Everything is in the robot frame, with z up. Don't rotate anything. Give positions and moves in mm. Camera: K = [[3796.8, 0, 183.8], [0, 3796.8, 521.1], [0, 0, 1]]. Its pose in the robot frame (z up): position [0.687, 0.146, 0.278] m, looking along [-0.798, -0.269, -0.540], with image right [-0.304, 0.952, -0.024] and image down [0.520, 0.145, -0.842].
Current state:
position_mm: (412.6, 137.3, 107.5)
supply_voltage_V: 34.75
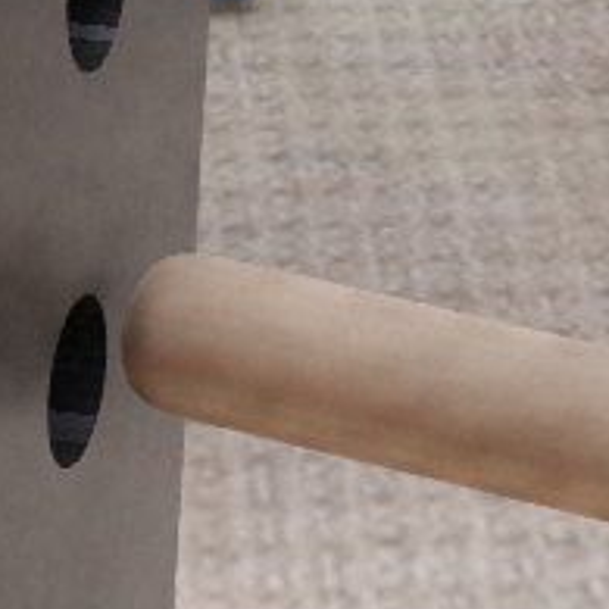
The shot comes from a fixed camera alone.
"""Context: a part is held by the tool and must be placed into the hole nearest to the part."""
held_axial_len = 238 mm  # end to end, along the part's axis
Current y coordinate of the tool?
137.3
